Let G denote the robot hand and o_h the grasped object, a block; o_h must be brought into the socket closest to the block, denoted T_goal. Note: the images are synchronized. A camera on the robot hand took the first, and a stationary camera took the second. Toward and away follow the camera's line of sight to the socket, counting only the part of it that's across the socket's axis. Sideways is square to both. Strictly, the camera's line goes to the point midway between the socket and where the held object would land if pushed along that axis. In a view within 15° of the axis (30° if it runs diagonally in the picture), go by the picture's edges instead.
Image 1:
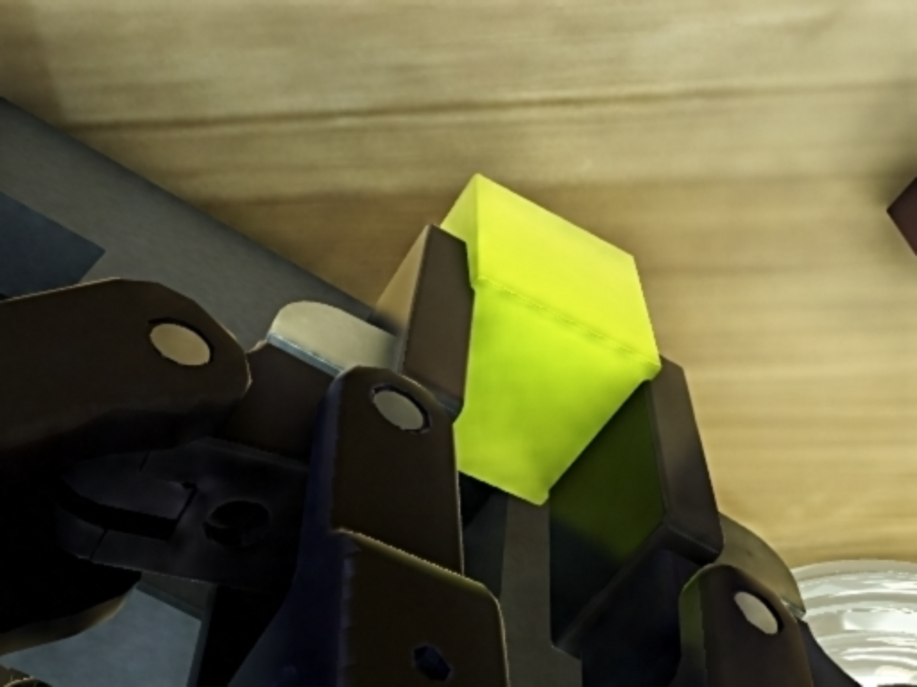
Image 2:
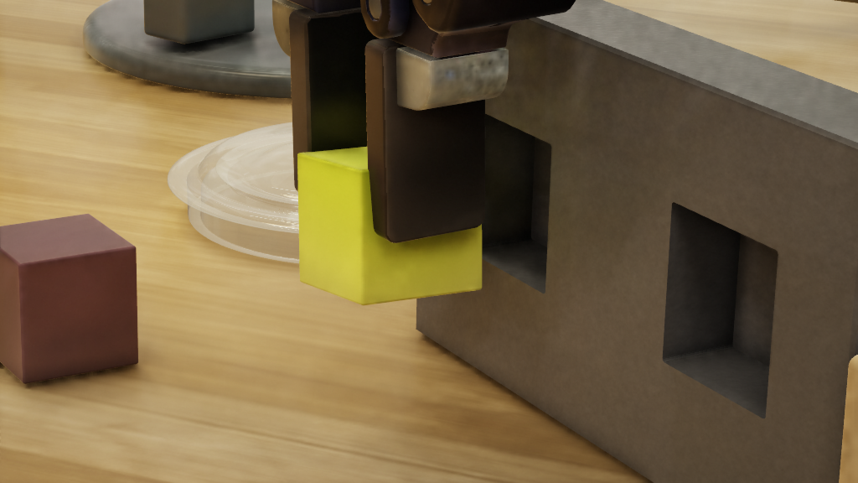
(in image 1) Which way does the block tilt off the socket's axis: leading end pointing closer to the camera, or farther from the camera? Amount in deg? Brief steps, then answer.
If it were straight, the block would be seen about 59° from end-on
It's seen about 57° from end-on
Its tail end leans 59 - 57 = 2° closer to the camera, so its leading end points farther from the camera
So: 2 deg farther

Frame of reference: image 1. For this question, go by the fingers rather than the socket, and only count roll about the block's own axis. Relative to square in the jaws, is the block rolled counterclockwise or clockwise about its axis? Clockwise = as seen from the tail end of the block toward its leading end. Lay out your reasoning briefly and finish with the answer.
Across its leading end, its midline runs from [374, 370] to [535, 443]
Square in the fingers, that would run from [375, 364] to [535, 449]
So it's rolled about 6° counterclockwise
So: Counterclockwise

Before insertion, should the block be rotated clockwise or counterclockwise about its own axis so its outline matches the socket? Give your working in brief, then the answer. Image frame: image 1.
Across its leading end, its midline runs from [374, 370] to [535, 443]
Matched to the socket, that would run from [375, 363] to [535, 450]
So it's rolled about 7° counterclockwise
So: Clockwise
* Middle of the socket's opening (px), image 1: [415, 488]
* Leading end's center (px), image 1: [456, 407]
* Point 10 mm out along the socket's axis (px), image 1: [451, 440]
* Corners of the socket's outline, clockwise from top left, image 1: [342, 380], [510, 472], [499, 611], [299, 507]
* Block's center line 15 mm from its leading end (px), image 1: [515, 330]
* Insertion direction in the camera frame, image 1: [-0.52, 0.71, 0.47]
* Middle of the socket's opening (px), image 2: [507, 199]
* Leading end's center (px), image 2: [448, 214]
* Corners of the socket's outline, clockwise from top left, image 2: [470, 106], [551, 144], [545, 294], [465, 249]
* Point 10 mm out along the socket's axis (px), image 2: [463, 205]
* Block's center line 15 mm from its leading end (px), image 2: [381, 221]
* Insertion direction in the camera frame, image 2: [0.87, -0.14, 0.48]
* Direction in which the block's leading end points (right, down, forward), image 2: [0.86, -0.10, 0.50]
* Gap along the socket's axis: 14.8 mm
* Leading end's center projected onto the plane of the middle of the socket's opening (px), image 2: [512, 204]
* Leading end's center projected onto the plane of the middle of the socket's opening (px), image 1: [402, 479]

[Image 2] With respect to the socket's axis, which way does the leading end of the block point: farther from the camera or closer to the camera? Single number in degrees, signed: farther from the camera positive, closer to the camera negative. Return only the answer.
1

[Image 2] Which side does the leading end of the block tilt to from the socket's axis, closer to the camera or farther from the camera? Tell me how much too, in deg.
1 deg farther
